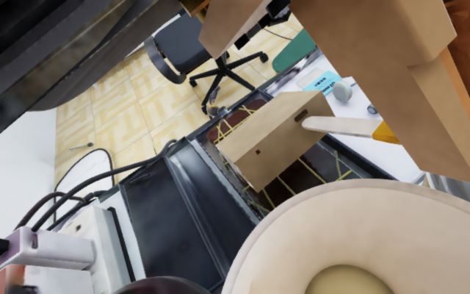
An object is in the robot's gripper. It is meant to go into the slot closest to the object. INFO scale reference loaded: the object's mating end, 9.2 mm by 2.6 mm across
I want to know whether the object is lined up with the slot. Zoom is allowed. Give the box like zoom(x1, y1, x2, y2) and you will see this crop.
zoom(250, 80, 350, 180)
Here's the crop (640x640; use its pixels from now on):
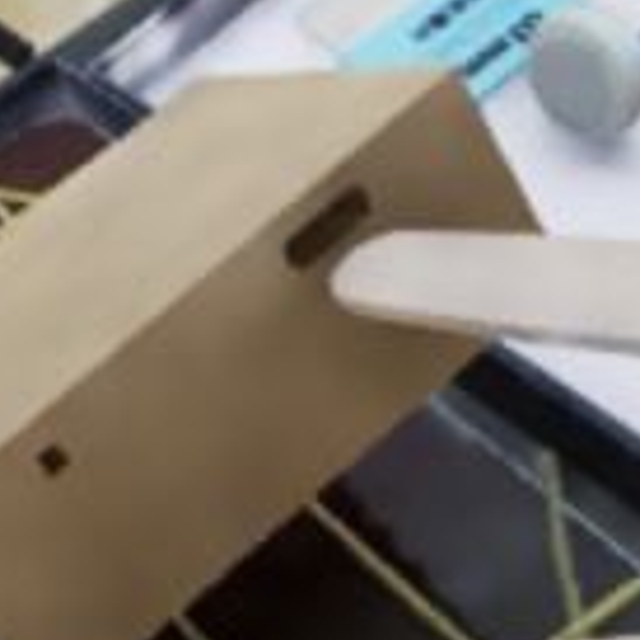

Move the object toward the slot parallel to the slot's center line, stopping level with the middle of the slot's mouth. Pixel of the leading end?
(313, 264)

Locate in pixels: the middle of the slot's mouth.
(327, 228)

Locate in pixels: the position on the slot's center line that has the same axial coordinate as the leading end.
(362, 233)

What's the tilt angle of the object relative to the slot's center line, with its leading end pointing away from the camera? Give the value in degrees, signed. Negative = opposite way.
1.7

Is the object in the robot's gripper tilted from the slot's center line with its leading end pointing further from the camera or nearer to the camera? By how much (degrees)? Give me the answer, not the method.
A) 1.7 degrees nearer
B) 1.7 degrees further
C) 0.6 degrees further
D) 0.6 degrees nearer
B

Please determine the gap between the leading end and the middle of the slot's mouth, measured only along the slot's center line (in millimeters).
5.7 mm

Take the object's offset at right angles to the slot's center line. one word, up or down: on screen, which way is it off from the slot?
down

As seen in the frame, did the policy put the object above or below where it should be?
Below

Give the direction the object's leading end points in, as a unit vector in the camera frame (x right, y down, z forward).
[-0.26, -0.15, 0.95]

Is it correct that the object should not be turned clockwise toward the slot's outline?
No

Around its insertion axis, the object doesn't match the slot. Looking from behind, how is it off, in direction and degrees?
Counter-clockwise by 9.4°

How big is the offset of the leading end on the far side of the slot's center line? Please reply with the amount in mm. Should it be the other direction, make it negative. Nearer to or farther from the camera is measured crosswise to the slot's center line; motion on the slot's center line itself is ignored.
-0.8

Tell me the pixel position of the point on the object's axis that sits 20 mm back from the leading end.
(489, 282)

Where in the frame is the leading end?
(347, 270)

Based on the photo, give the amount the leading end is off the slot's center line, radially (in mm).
3.6 mm
